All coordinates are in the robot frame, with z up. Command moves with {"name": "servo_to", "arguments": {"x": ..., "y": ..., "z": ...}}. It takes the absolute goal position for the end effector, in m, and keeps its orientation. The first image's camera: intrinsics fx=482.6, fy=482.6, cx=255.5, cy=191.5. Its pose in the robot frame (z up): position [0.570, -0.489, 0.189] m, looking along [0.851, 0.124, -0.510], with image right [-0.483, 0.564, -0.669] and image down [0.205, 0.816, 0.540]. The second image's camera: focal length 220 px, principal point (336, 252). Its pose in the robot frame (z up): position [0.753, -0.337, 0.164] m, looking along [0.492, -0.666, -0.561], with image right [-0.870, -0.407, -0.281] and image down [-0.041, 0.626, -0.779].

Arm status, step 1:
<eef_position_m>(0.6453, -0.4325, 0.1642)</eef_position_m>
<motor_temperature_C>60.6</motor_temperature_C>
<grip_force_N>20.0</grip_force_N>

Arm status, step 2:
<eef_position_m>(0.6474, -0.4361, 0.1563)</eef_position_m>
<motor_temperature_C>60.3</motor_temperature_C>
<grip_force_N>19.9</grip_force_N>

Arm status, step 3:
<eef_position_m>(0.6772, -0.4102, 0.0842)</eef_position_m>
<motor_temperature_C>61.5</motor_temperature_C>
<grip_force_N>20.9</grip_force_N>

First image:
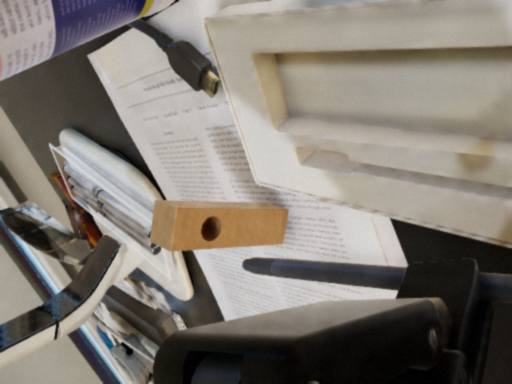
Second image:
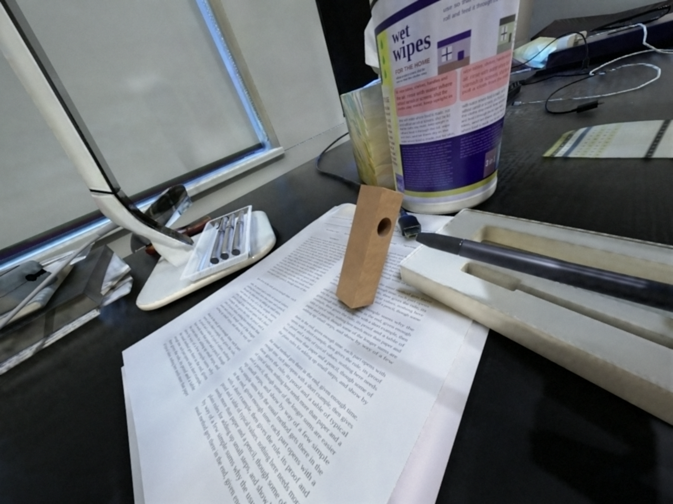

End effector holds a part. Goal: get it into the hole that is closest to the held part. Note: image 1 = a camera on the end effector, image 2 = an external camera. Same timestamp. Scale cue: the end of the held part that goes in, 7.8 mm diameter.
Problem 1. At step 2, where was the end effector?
(0.6474, -0.4361, 0.1563)
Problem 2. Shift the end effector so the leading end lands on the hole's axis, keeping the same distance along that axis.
{"name": "servo_to", "arguments": {"x": 0.6740, "y": -0.4164, "z": 0.0771}}
